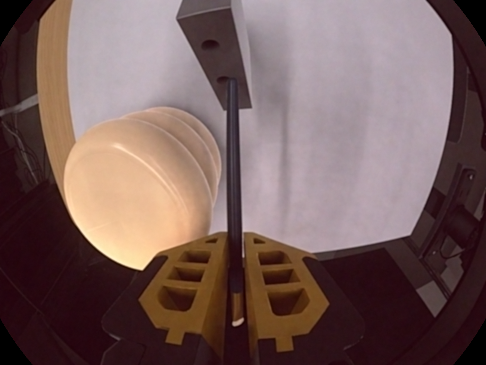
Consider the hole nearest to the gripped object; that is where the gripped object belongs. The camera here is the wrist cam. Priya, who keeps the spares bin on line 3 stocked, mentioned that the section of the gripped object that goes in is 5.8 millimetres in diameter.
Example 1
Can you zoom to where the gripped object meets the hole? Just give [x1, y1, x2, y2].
[190, 30, 300, 140]
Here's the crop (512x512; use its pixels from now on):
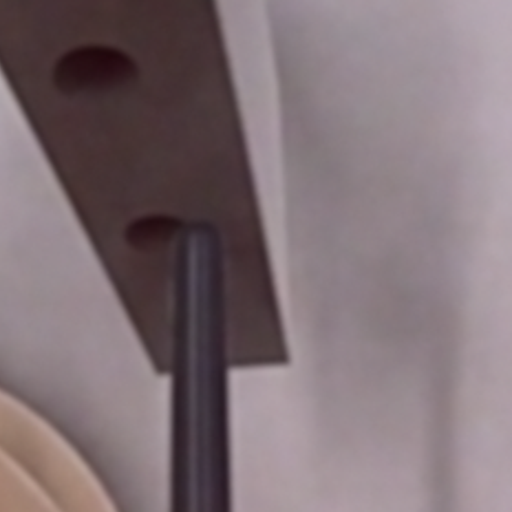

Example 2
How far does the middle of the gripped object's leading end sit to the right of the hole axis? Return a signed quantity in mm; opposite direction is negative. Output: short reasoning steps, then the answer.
Leading end at [198, 221], hole at [158, 235]
Gap along the axis ≈ 3.4 mm
Pushed straight in, it lands at [199, 192]
Its miss has a component of 39.5 px to the right
Scale that way ≈ 11.3 px/mm
Offset = 39.5 / 11.3 = 3.5 mm
Answer: 3.5

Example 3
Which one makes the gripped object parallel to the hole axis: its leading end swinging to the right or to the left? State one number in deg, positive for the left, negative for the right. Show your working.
Leading end at [198, 221]
10 mm back along its center line: [199, 335]
If it were straight, that would be at [198, 318]
The difference has a component of 2.5 px to the right
At about 12.28 px/mm, that's 2.5 / 12.28 = 0.2 mm
Its back end leans asin(0.2 / 10) = 1° that way, so its leading end points to the left
Answer: -1

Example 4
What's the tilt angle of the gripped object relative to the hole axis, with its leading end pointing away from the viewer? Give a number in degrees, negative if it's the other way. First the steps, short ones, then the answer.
If it were straight, the gripped object would be seen about 52° from end-on
It's seen about 77° from end-on
Its back end leans 77 - 52 = 25° away from the viewer, so its leading end points toward the viewer
Answer: -25

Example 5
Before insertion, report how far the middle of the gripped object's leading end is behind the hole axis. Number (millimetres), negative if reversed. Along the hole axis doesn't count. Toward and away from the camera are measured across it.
-6.5

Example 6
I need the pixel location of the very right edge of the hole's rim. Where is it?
[193, 235]

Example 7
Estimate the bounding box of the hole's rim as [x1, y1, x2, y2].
[123, 214, 193, 254]

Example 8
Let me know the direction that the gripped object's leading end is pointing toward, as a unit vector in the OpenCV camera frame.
[0.00, -0.95, -0.32]

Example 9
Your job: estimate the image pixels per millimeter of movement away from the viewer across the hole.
6.2

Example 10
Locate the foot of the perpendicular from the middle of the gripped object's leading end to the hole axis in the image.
[157, 264]
